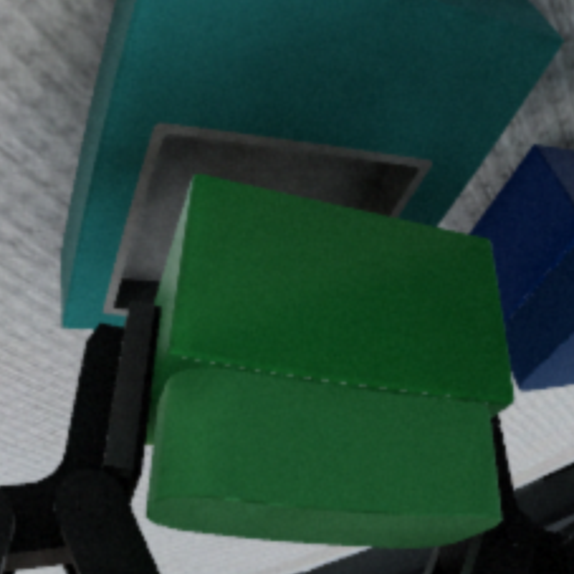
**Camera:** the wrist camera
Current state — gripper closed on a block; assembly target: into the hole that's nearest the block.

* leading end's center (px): (302, 290)
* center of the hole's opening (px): (258, 243)
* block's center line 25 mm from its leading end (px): (300, 390)
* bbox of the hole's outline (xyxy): [112, 132, 421, 316]
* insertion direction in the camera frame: [-0.25, -0.69, 0.69]
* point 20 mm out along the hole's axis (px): (274, 306)
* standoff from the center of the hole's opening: 22.0 mm
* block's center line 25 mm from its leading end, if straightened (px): (330, 384)
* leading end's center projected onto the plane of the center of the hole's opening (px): (282, 219)

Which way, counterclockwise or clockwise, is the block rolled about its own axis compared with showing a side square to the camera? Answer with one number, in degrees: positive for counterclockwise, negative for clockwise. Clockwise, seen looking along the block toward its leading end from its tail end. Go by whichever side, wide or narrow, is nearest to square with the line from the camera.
-18

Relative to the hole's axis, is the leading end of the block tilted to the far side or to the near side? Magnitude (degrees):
1° to the near side

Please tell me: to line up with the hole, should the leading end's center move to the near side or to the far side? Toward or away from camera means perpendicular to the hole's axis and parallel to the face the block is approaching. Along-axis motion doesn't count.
far side

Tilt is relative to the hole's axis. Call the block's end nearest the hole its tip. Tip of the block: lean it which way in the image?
Left

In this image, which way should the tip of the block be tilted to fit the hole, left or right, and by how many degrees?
Left, 14 degrees

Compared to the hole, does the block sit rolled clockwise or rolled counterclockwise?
counterclockwise

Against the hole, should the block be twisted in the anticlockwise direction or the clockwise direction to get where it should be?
clockwise

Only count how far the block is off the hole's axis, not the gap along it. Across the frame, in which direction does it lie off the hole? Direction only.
right

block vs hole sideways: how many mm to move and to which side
7.5 mm, left
